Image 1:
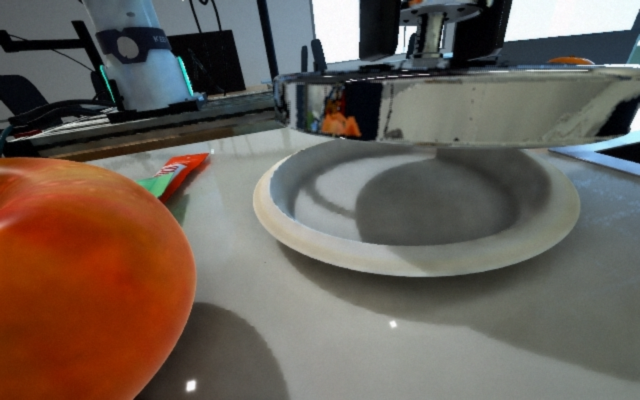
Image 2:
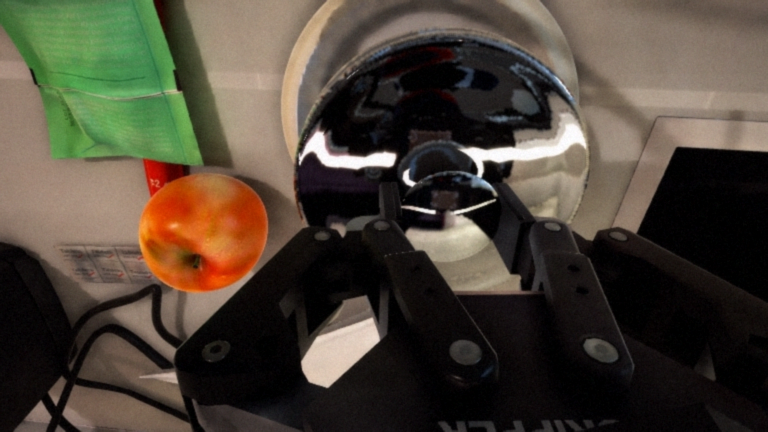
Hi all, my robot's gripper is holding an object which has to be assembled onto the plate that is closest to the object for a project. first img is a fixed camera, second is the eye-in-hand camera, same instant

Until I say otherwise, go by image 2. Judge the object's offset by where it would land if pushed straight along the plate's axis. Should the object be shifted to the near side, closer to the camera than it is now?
Yes
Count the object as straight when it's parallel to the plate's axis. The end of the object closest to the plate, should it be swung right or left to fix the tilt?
It should be swung right.
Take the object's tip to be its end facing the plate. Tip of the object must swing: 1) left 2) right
2
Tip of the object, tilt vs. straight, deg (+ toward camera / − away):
-2°
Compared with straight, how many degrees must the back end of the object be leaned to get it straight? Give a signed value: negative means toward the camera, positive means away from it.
+2°
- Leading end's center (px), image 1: (416, 115)
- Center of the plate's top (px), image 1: (392, 167)
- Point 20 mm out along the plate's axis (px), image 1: (394, 131)
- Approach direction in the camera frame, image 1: [0.11, 0.86, 0.50]
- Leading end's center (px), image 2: (436, 176)
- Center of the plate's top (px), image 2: (425, 132)
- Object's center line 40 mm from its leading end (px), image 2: (449, 220)
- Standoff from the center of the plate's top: 28.4 mm
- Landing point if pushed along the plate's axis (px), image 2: (435, 151)
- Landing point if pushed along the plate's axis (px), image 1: (412, 172)
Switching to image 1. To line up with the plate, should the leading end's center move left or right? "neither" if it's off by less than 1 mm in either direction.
Left
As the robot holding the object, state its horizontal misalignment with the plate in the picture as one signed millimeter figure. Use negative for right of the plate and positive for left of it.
-10.2 mm
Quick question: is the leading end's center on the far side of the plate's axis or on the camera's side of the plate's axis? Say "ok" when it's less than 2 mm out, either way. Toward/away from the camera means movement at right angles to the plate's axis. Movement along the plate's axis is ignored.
Camera's side
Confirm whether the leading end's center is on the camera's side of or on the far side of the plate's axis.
Camera's side
